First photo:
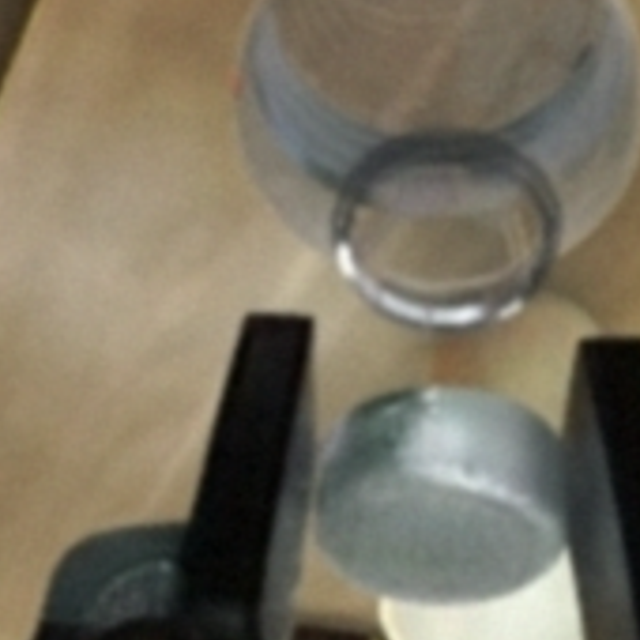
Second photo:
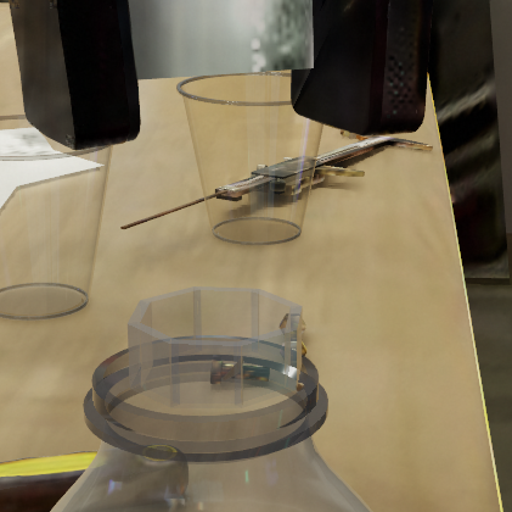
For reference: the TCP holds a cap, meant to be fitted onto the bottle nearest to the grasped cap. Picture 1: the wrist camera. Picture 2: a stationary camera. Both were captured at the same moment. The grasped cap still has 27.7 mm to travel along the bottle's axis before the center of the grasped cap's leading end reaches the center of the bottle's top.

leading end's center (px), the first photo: (442, 461)
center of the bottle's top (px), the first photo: (442, 274)
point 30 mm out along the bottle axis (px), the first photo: (446, 449)
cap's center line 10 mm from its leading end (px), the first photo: (442, 544)
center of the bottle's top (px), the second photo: (216, 314)
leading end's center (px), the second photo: (201, 75)
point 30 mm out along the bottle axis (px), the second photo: (212, 61)
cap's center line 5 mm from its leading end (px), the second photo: (197, 31)
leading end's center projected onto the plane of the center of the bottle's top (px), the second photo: (205, 303)
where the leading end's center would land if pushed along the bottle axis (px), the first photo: (439, 301)
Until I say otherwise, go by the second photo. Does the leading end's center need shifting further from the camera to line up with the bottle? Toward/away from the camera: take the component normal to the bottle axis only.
no
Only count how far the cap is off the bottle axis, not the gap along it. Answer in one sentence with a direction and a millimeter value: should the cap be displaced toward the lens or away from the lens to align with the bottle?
It should be displaced 3.9 mm toward the lens.
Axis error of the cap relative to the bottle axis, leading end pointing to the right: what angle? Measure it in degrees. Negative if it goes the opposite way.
4
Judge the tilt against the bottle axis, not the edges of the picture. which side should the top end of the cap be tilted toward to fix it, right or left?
right
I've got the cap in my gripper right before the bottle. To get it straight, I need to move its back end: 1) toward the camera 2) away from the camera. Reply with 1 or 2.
1
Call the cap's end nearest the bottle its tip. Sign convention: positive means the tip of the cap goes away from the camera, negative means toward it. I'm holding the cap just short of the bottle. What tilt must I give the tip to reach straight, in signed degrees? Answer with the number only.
11
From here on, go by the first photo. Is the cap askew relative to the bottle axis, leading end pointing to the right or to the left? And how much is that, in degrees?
1° right
